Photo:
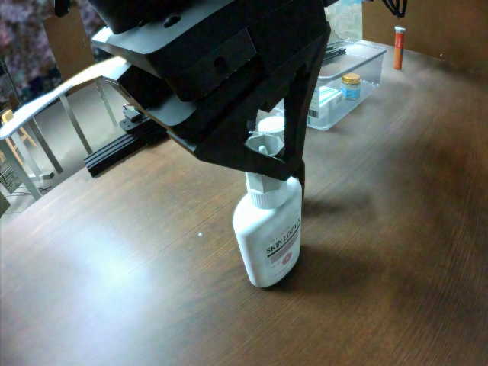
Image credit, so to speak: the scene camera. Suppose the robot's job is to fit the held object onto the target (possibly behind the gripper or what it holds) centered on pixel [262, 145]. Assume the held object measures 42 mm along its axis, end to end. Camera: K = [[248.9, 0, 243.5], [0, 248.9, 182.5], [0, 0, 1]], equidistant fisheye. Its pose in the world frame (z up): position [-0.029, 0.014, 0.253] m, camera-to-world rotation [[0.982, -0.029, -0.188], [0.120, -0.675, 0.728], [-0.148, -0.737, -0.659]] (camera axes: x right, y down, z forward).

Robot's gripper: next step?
Tilt the held object's rear end 5° to the left, pivoting on its leading end. Then push it straight on.
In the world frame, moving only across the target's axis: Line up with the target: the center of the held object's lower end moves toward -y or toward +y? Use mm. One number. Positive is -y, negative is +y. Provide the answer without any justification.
-0.5
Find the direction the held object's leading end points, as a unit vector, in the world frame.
[-0.08, 0.01, -1.00]
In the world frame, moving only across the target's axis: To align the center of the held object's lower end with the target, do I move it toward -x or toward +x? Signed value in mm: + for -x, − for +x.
0.4
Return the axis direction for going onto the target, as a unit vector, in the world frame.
[0.00, 0.00, -1.00]
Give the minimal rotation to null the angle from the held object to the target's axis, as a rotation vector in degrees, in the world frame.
[-1, -5, 0]
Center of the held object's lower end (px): [259, 118]
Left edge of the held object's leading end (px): [230, 120]
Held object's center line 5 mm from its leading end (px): [258, 110]
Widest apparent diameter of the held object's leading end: 58 px
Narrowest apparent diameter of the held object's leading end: 27 px
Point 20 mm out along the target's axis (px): [258, 114]
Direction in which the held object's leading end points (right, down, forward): [0.07, 0.73, 0.68]
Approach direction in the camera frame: [0.15, 0.74, 0.66]
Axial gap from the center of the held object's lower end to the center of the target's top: 17.7 mm
